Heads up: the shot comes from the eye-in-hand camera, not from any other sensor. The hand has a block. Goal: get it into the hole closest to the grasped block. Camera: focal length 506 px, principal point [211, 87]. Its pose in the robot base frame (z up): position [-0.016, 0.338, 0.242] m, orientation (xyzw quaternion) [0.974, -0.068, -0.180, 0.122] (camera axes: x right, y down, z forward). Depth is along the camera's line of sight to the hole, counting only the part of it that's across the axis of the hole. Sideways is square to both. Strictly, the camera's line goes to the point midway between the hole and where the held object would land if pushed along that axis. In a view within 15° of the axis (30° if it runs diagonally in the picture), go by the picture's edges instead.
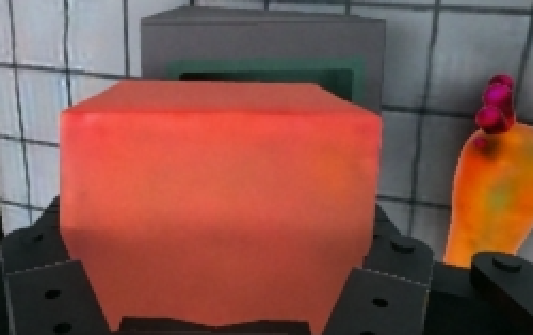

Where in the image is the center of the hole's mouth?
[266, 155]
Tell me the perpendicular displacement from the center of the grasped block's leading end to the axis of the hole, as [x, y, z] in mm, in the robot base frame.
[20.6, -4.6, -10.5]
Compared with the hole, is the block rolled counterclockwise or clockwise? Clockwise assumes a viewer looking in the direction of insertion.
Clockwise
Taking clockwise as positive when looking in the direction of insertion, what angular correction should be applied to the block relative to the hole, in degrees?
-2°
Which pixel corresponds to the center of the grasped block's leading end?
[216, 177]
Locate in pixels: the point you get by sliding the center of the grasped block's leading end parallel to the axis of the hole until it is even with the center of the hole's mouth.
[208, 157]
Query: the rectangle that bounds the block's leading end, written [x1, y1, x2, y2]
[119, 79, 317, 272]
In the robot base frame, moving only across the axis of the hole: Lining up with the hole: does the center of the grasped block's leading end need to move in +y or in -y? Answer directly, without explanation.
-y
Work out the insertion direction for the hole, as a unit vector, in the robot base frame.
[-0.46, 0.00, -0.89]
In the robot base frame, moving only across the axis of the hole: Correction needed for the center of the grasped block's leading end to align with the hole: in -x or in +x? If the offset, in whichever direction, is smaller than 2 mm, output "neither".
+x
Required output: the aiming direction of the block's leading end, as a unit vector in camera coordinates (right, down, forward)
[0.01, -0.12, 0.99]
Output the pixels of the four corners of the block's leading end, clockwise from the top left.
[119, 79], [317, 83], [308, 272], [119, 267]
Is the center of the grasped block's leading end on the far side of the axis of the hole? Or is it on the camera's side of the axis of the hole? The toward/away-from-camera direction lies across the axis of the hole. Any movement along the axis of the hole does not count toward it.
Camera's side
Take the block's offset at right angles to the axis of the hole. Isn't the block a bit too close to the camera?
Yes
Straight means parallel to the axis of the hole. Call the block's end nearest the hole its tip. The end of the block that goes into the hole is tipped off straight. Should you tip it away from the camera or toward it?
toward
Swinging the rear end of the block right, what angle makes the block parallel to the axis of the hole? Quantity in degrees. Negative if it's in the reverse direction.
5
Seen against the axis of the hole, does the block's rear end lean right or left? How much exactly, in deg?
Left, 5°
